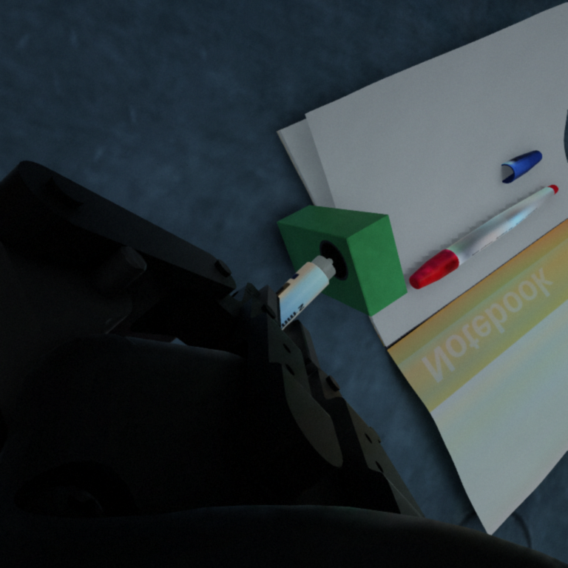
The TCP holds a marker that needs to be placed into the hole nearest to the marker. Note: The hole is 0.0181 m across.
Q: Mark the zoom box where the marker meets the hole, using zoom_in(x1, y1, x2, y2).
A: zoom_in(260, 190, 400, 330)
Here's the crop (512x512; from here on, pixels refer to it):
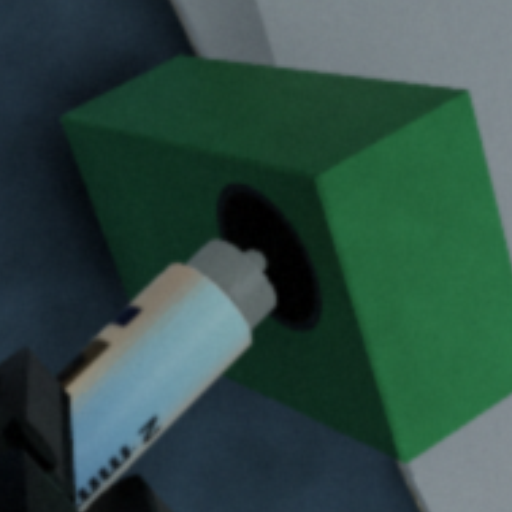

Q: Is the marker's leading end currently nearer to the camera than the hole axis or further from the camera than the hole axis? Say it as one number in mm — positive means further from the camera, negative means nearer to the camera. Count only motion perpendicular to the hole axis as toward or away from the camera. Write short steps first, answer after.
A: Leading end at (261,254), hole at (267,258)
Gap along the axis ≈ 4.1 mm
Pushed straight in, it lands at (288,239)
Its miss has a component of 28.0 px nearer to the camera
Scale that way ≈ 3.66 px/mm
Offset = 28.0 / 3.66 = 7.7 mm
Final answer: -7.7

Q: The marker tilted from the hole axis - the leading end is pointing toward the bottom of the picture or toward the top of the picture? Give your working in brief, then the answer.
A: Leading end at (261,254)
30 mm back along its center line: (83,428)
If it were straight, that would be at (49,378)
The difference has a component of 61.5 px toward the bottom of the picture
At about 8.93 px/mm, that's 61.5 / 8.93 = 6.9 mm
Its rear end leans asin(6.9 / 30) = 13° that way, so its leading end points toward the top of the picture
Final answer: up
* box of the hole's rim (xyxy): [223, 193, 314, 322]
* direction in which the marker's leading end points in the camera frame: [0.70, -0.67, 0.25]
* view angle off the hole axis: 65°
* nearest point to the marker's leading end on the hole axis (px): (241,273)
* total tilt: 14°
